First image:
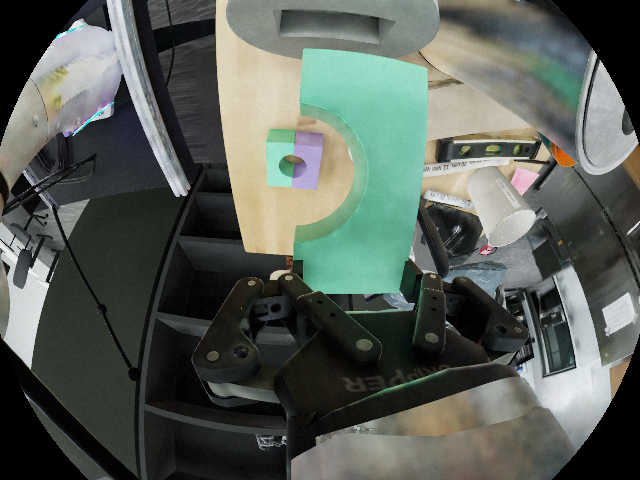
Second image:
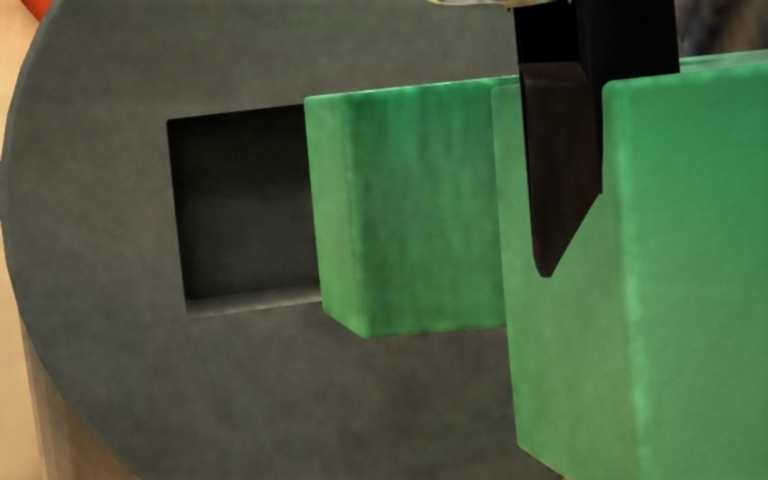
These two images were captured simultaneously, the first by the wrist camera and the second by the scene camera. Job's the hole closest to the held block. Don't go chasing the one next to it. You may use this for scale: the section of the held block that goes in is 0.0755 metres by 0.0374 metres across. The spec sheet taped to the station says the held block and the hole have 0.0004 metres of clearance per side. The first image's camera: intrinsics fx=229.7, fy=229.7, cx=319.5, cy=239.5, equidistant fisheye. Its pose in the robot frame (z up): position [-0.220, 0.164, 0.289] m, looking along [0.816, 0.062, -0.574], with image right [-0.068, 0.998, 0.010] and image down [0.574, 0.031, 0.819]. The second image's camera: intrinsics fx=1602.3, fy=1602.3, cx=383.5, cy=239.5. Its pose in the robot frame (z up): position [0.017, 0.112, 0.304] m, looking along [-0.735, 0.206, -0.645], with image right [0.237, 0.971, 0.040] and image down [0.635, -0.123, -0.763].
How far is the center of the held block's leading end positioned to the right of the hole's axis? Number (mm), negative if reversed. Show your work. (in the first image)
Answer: Leading end at [361, 65], hole at [332, 25]
Gap along the axis ≈ 31.2 mm
Pushed straight in, it lands at [362, 28]
Its miss has a component of 30.4 px to the right
Scale that way ≈ 1.5 px/mm
Offset = 30.4 / 1.5 = 20.3 mm
Answer: 20.3
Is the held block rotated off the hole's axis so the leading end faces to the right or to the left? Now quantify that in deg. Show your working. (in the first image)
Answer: Leading end at [361, 65]
50 mm back along its center line: [358, 136]
If it were straight, that would be at [358, 136]
The difference has a component of 0.2 px to the left
At about 1.59 px/mm, that's 0.2 / 1.59 = 0.1 mm
Its back end leans asin(0.1 / 50) = 0° that way
Answer: 0°
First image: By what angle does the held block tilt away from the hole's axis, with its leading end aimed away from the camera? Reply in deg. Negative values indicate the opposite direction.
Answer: 1
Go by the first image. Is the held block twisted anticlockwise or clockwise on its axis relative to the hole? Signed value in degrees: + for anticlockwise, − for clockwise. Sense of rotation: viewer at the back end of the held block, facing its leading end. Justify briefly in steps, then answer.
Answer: Across its leading end, its midline runs from [303, 59] to [415, 76]
Matched to the hole, that would run from [303, 60] to [415, 75]
So it's rolled about 0°
Answer: 0
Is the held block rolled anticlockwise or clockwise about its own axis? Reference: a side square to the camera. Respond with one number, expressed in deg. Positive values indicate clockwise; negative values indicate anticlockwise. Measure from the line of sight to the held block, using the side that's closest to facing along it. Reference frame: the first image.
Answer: 12
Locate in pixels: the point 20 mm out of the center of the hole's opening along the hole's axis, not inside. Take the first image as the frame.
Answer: [331, 48]
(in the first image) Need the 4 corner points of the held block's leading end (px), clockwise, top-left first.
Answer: [302, 47], [427, 67], [404, 83], [303, 70]
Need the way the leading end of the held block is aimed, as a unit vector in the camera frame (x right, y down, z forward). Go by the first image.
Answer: [0.05, -0.94, -0.33]
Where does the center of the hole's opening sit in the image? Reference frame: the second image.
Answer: [372, 194]
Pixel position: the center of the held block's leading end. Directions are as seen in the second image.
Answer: [520, 181]
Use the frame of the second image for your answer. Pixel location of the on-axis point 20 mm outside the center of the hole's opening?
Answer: [396, 201]
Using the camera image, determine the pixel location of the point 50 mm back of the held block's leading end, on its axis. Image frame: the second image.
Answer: [622, 195]
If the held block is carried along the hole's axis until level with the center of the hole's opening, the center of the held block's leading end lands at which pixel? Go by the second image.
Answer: [472, 173]
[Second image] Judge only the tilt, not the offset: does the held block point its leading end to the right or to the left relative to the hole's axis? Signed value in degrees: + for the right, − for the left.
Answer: 0
